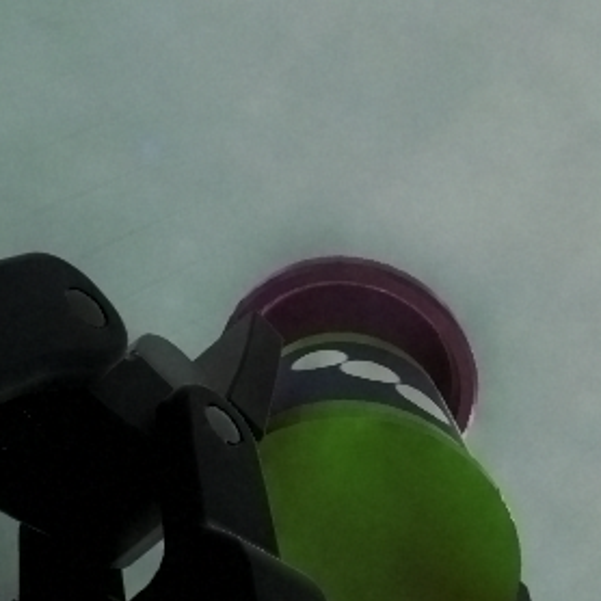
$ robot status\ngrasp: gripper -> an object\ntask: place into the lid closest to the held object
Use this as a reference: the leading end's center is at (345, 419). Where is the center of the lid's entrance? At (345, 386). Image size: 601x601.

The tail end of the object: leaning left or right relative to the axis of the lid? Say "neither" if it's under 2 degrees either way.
Right
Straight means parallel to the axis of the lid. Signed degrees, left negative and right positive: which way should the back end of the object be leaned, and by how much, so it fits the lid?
-3°
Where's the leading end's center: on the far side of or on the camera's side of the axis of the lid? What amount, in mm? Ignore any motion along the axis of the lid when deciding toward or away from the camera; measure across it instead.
Far side, 4.5 mm
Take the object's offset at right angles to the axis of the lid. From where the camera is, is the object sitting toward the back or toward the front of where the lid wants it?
back
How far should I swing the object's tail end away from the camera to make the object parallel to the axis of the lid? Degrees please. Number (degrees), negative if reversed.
+1
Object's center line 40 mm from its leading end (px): (341, 537)
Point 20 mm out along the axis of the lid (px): (337, 433)
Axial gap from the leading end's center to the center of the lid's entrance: 4.9 mm
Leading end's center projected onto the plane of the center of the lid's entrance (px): (346, 408)
